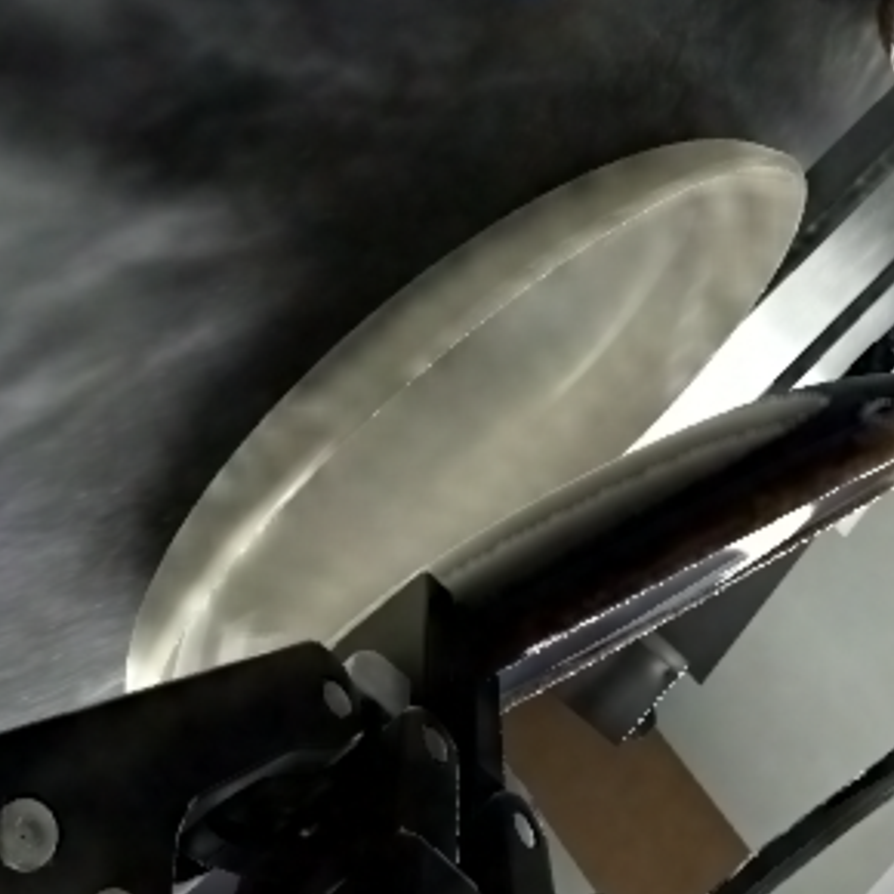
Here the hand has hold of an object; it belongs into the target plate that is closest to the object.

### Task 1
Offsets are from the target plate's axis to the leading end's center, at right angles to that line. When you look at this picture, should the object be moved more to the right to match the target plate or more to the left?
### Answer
left

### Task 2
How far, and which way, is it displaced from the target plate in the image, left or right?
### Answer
1 mm right

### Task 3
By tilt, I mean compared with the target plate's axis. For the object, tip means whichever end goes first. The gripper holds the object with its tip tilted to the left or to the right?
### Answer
The tip is tilted to the right.
